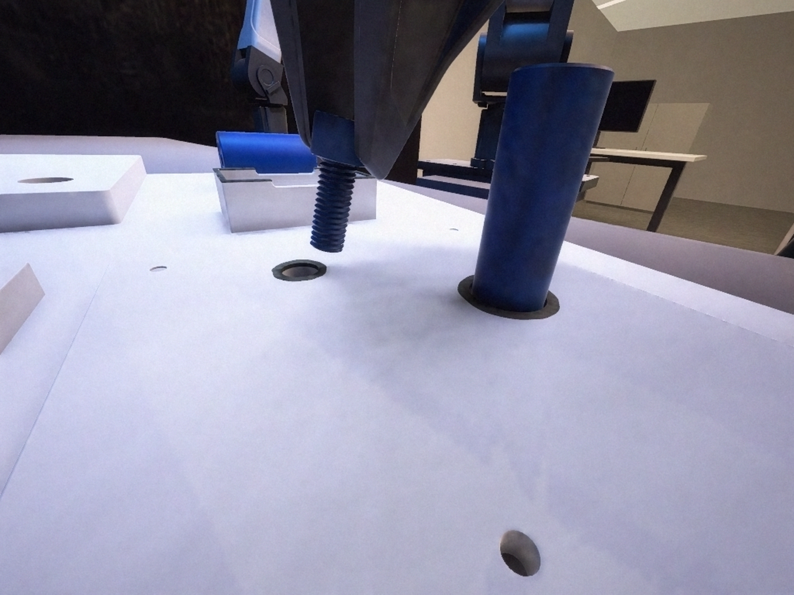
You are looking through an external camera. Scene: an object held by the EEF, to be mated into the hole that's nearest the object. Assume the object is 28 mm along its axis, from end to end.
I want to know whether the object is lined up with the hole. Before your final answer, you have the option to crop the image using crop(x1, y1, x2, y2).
crop(210, 60, 430, 280)
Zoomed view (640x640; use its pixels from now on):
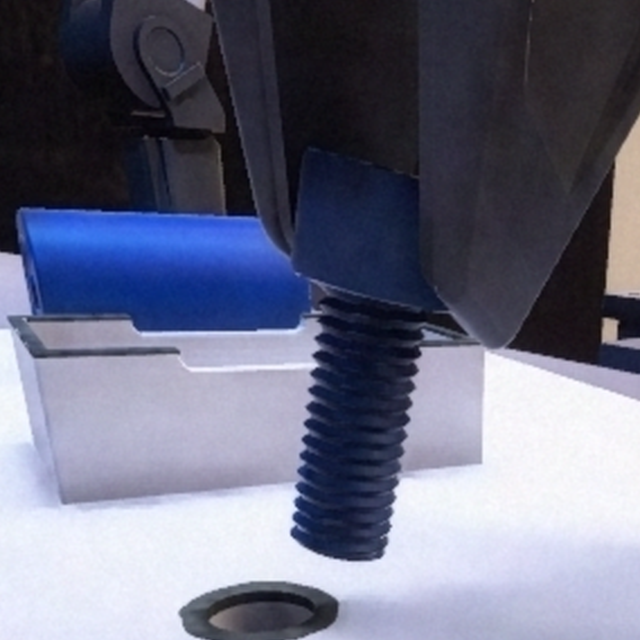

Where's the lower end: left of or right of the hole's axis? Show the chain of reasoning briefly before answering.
Lower end at [338, 544], hole at [261, 610]
Gap along the axis ≈ 5.5 mm
Pushed straight in, it lands at [342, 605]
Its miss has a component of 80.9 px right
Scale that way ≈ 12.07 px/mm
Offset = 80.9 / 12.07 = 6.7 mm
Answer: Right

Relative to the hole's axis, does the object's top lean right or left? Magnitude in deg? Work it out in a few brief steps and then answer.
Lower end at [338, 544]
20 mm back along its center line: [376, 292]
If it were straight, that would be at [324, 284]
The difference has a component of 52.2 px right
At about 13.77 px/mm, that's 52.2 / 13.77 = 3.8 mm
Its top leans asin(3.8 / 20) = 11° that way, so its lower end points left
Answer: Right, 11°

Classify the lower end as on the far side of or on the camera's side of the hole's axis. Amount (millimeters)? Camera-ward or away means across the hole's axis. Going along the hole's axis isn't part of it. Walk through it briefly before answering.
Lower end at [338, 544], hole at [261, 610]
Gap along the axis ≈ 5.5 mm
Pushed straight in, it lands at [342, 605]
Its miss has a component of 1.2 px away from the camera
Scale that way ≈ 4.56 px/mm
Offset = 1.2 / 4.56 = 0.3 mm
Answer: Far side, 0.3 mm
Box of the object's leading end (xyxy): [289, 527, 386, 563]
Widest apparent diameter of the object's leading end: 99 px
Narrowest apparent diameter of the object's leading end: 32 px
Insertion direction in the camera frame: [-0.05, 0.88, 0.47]
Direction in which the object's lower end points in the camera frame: [-0.24, 0.87, 0.43]
